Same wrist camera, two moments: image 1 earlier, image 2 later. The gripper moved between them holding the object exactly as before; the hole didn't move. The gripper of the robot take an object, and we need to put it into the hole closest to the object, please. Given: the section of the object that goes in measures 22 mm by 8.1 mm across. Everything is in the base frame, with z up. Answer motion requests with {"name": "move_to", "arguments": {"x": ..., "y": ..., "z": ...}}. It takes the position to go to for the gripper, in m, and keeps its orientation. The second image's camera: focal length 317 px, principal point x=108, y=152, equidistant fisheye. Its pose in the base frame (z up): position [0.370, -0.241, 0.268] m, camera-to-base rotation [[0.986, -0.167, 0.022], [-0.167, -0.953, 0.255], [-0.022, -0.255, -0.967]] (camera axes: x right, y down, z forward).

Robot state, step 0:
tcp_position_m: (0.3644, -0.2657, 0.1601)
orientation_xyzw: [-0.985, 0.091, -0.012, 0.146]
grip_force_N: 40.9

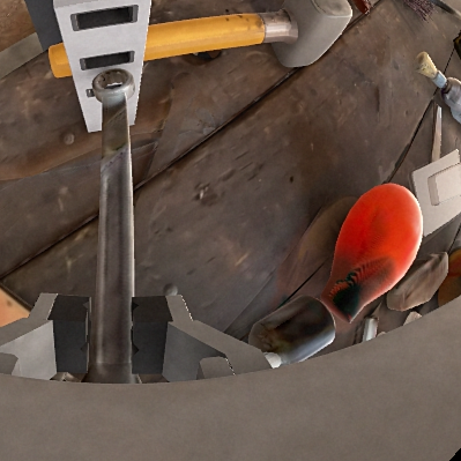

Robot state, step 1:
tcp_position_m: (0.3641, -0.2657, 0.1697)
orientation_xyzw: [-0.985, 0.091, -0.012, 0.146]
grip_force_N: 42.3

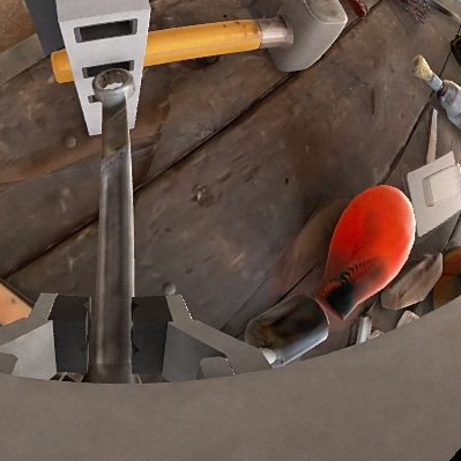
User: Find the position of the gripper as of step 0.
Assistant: (0.3644, -0.2657, 0.1601)

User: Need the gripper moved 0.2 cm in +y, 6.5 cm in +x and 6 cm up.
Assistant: {"name": "move_to", "arguments": {"x": 0.4291, "y": -0.2637, "z": 0.2297}}

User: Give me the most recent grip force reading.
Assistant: 42.3 N
